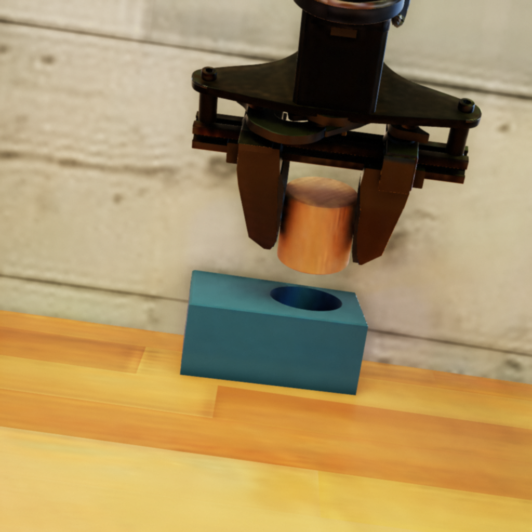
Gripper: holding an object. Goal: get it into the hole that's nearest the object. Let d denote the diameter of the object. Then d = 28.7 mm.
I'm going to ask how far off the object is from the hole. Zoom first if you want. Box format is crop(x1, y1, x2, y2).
crop(190, 160, 410, 380)
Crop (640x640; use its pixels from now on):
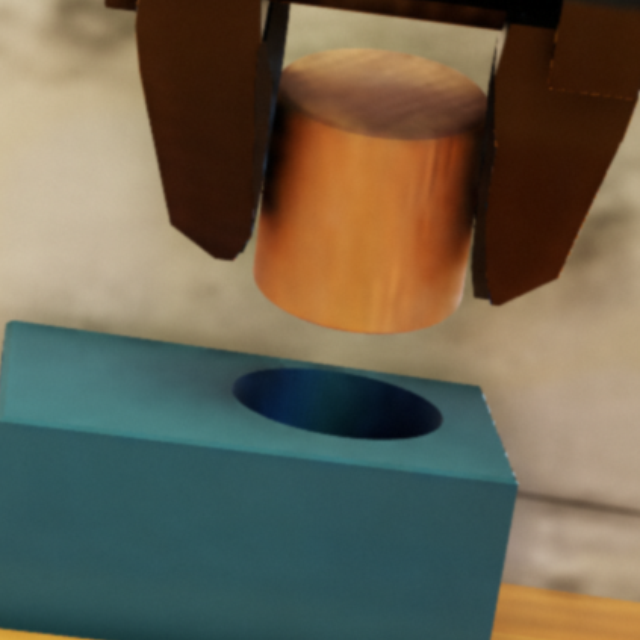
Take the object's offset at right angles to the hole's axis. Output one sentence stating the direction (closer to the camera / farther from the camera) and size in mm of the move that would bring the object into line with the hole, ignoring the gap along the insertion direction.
Move it 2.9 mm farther from the camera.
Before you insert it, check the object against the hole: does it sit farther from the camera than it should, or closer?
Closer
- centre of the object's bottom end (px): (357, 285)
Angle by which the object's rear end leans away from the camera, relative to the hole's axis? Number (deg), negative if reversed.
-12
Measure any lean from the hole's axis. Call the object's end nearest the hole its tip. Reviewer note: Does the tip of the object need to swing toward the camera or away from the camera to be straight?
The tip needs to swing 12° toward the camera.
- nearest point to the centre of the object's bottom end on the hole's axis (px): (357, 279)
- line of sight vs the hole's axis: 73°
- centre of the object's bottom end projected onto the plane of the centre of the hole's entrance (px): (337, 409)
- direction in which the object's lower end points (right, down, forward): [-0.10, 0.88, 0.47]
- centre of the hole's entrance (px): (337, 403)
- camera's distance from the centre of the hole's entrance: 43.2 cm
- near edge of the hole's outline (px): (332, 435)
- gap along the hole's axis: 18.0 mm
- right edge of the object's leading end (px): (461, 300)
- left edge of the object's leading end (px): (252, 270)
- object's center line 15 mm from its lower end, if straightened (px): (374, 179)
